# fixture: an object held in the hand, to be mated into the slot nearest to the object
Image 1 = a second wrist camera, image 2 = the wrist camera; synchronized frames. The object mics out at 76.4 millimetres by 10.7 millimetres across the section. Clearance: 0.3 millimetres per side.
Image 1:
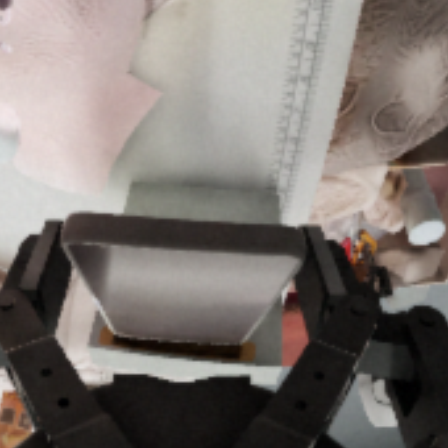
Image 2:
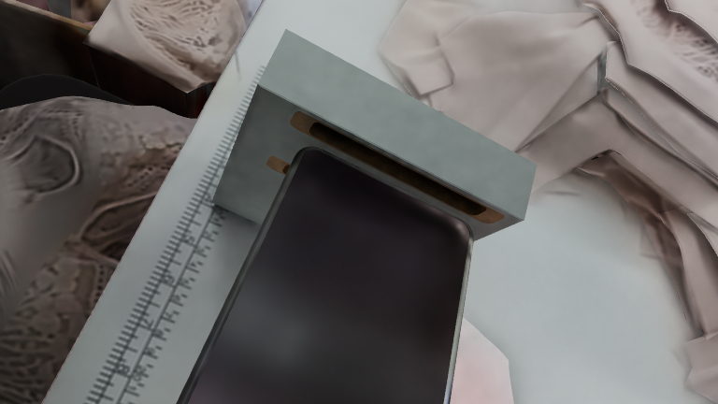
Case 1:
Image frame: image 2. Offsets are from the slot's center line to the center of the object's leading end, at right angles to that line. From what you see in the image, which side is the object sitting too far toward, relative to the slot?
The left
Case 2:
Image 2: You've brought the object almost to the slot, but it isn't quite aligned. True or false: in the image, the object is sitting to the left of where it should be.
True
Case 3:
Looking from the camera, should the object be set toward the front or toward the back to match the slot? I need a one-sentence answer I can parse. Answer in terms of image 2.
It should be set toward the front.
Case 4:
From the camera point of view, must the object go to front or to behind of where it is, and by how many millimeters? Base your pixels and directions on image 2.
To front, 4 mm
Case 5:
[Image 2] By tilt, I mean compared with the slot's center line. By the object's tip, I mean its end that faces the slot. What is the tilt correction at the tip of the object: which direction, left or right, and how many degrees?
Right, 2°
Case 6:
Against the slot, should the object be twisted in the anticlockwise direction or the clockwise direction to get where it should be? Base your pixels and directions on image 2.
clockwise
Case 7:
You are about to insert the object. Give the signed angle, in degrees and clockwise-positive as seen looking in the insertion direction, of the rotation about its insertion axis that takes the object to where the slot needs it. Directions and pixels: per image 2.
+3°
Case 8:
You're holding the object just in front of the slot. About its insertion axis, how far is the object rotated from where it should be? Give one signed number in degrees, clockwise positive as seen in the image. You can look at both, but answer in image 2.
-3°
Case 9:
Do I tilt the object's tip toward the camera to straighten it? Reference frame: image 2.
Yes.
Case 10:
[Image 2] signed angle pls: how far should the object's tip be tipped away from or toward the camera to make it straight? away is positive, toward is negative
-16°
